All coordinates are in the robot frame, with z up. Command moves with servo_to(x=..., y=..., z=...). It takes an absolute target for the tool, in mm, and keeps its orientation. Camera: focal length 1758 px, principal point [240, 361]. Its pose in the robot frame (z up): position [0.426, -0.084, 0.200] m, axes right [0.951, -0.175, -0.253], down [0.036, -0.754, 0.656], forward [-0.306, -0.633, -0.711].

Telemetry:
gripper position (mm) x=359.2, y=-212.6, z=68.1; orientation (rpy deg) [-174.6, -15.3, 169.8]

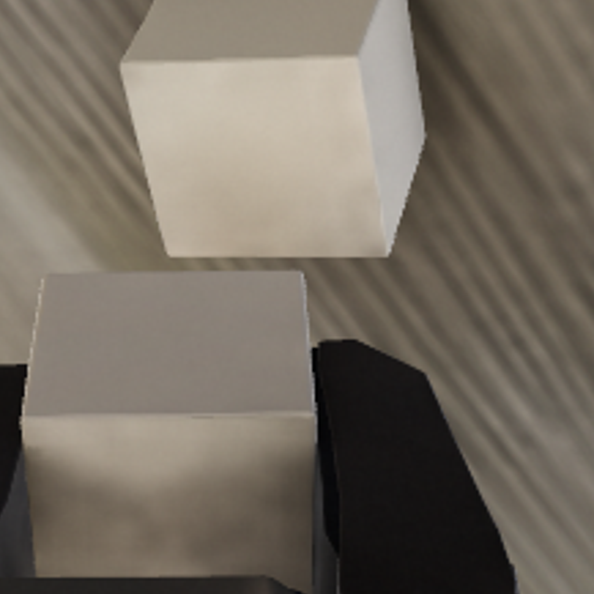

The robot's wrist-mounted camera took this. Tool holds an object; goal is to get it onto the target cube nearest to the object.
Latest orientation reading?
[-174.6, -15.3, 169.8]
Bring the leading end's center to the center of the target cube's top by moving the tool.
servo_to(x=362.3, y=-203.9, z=37.2)
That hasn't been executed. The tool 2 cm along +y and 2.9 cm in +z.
servo_to(x=359.2, y=-192.6, z=97.1)
